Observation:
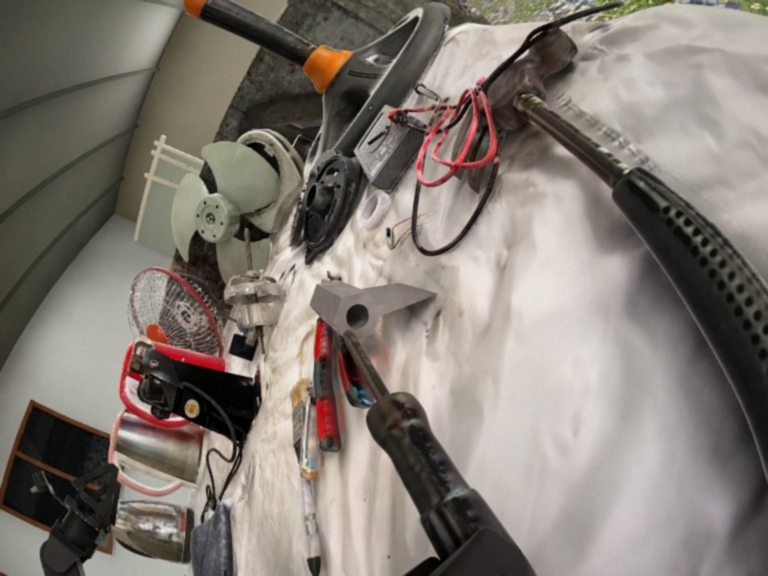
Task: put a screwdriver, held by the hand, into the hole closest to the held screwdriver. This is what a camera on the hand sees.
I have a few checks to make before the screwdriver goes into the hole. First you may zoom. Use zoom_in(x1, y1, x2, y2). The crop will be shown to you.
zoom_in(290, 280, 390, 380)
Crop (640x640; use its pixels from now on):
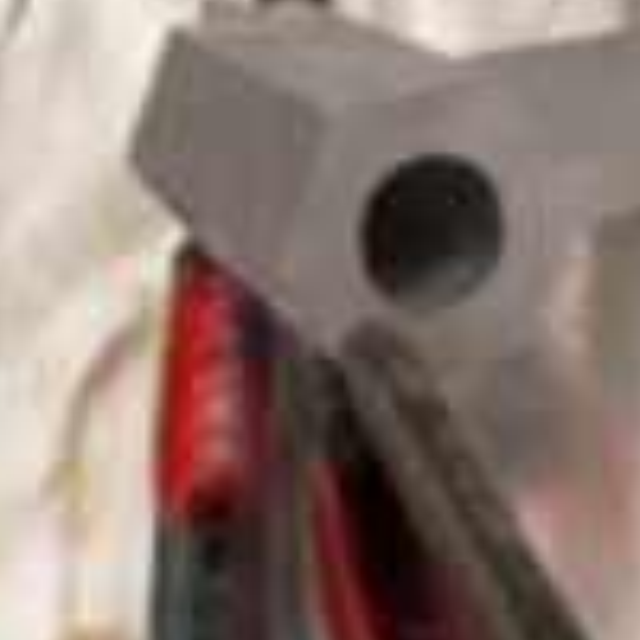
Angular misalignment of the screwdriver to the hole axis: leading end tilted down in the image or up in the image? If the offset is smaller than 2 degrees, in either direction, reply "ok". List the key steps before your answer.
Leading end at (356, 325)
30 mm back along its center line: (505, 599)
If it were straight, that would be at (528, 454)
The difference has a component of 153.4 px down in the image
At about 14.75 px/mm, that's 153.4 / 14.75 = 10.4 mm
Its back end leans asin(10.4 / 30) = 20° that way, so its leading end points up in the image
=> Up
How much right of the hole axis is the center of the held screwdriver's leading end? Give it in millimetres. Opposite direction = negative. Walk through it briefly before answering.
Leading end at (356, 325), hole at (433, 234)
Gap along the axis ≈ 5.1 mm
Pushed straight in, it lands at (332, 307)
Its miss has a component of 102.4 px left
Scale that way ≈ 12.34 px/mm
Offset = 102.4 / 12.34 = 8.3 mm
=> -8.3
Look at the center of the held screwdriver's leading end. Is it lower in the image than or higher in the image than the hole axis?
Lower
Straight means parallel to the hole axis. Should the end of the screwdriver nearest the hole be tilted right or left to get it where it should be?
left
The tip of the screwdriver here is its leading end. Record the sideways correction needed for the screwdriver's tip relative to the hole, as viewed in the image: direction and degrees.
Left, 2°
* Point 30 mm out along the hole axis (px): (611, 339)
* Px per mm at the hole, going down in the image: 12.6
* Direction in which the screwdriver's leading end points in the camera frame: [-0.40, -0.49, 0.78]
